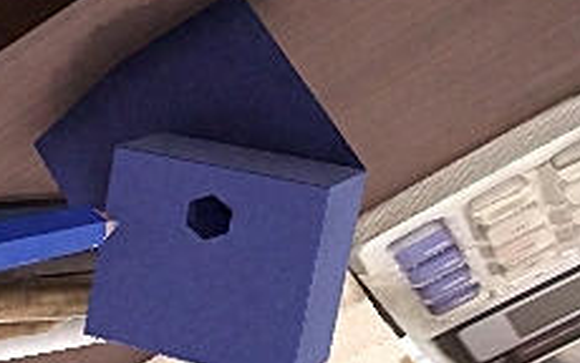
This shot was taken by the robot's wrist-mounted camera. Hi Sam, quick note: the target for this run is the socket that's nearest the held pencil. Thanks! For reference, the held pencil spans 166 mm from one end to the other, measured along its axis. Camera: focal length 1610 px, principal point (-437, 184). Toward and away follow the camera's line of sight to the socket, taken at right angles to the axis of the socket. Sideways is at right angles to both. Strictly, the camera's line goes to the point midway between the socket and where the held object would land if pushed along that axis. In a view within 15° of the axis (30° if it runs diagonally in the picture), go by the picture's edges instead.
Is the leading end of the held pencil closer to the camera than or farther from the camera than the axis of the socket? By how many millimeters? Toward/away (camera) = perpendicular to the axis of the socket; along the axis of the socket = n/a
farther, 3.6 mm
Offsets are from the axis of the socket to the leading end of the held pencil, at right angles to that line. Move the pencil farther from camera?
No
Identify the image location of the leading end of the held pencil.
(115, 221)
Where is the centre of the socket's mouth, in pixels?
(208, 217)
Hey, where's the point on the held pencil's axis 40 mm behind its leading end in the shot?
(8, 244)
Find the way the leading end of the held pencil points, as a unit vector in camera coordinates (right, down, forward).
[0.65, -0.07, 0.76]
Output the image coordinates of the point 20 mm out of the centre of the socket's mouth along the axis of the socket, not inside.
(171, 232)
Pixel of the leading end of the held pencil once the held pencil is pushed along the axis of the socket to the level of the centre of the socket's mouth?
(177, 198)
